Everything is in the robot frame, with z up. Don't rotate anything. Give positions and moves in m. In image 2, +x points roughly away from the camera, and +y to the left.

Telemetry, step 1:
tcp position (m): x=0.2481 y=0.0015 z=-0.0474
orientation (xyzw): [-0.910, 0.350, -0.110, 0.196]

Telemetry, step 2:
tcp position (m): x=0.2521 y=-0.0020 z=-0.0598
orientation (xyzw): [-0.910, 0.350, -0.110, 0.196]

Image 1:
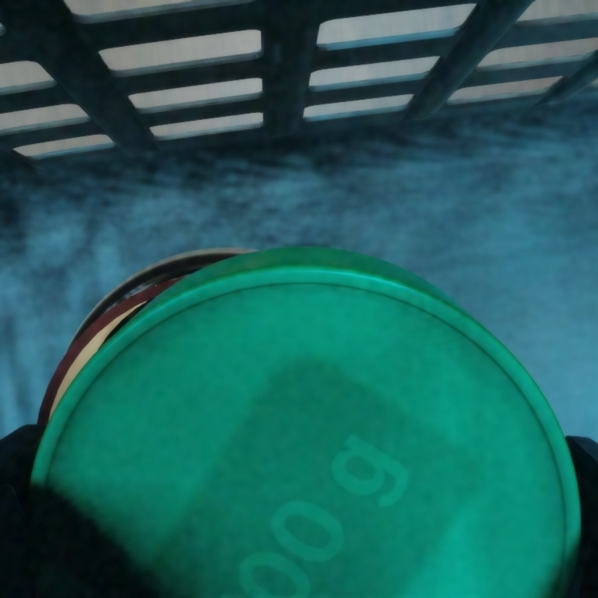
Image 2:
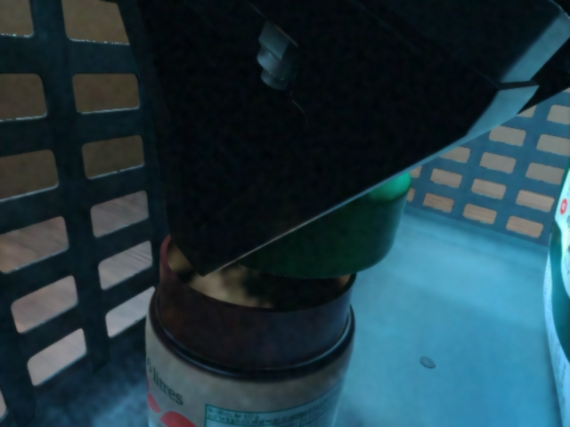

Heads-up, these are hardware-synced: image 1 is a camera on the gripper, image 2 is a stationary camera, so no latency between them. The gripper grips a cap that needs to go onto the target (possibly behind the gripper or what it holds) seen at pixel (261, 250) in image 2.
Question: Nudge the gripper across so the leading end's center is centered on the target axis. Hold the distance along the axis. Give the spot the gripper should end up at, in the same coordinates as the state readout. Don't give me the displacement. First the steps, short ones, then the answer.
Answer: Now at x=0.2521 y=-0.0020 z=-0.0598
Move by x=-0.0096 y=0.0079 z=0.0000
x: 0.2521 - 0.0096 = 0.2425
y: -0.0020 + 0.0079 = 0.0059
z: -0.0598 + 0.0000 = -0.0598
=> x=0.2425 y=0.0059 z=-0.0598
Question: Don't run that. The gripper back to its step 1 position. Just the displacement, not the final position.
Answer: x=-0.0040 y=0.0035 z=0.0124
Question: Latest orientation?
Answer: [-0.910, 0.350, -0.110, 0.196]
